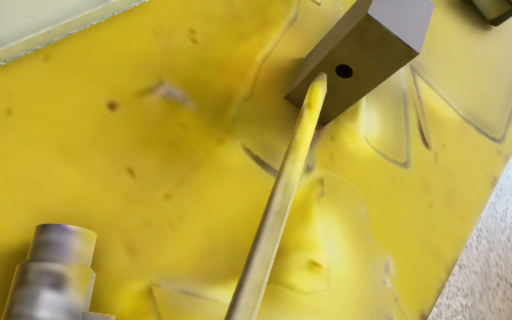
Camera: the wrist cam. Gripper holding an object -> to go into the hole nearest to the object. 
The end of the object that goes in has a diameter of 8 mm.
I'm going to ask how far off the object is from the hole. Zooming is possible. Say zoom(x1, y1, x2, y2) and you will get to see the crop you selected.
zoom(240, 0, 380, 140)
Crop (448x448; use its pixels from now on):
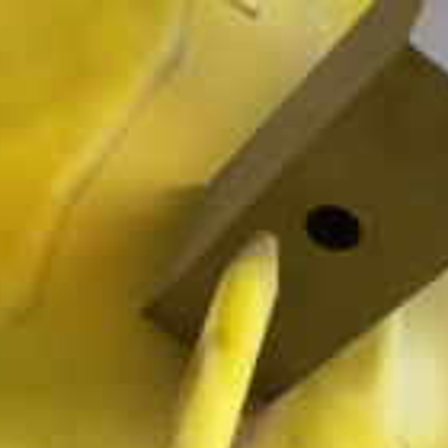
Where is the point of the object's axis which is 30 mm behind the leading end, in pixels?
[221, 366]
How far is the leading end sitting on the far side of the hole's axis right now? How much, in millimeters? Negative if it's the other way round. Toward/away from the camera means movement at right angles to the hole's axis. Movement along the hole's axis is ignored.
-7.0
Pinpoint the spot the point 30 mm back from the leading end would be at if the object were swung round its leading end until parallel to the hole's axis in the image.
[195, 386]
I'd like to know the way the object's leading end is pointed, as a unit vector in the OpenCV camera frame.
[0.30, -0.69, 0.66]
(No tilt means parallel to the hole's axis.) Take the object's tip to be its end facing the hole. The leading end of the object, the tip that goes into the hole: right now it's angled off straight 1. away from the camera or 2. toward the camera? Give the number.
1
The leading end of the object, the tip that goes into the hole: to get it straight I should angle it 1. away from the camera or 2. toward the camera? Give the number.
2
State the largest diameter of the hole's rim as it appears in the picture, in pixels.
58 px
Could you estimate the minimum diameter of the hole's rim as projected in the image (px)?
44 px
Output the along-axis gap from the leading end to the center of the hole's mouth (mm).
15.6 mm
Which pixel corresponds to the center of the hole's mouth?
[332, 228]
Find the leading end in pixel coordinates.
[264, 242]
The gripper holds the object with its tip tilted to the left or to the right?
The tip is tilted to the left.
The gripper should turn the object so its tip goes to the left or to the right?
So the tip goes to the right.
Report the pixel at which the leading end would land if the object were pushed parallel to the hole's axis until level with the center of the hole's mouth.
[296, 175]
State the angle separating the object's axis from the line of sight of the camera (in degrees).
34 deg
